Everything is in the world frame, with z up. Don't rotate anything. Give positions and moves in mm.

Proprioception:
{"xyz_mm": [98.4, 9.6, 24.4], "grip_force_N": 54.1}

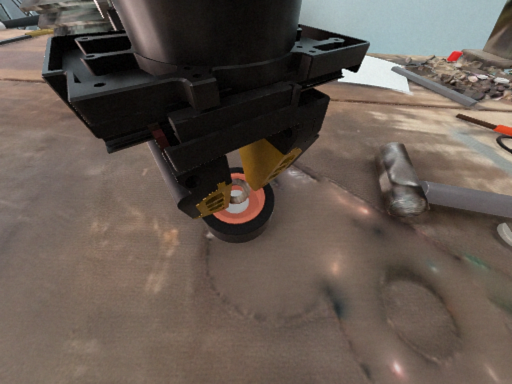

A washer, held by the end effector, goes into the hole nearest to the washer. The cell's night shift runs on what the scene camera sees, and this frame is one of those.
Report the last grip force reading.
54.1 N
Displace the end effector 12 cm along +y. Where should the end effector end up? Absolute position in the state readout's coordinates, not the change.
[98.4, 129.6, 24.4]
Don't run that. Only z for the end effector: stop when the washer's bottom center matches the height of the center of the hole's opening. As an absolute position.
[98.4, 9.6, 20.8]
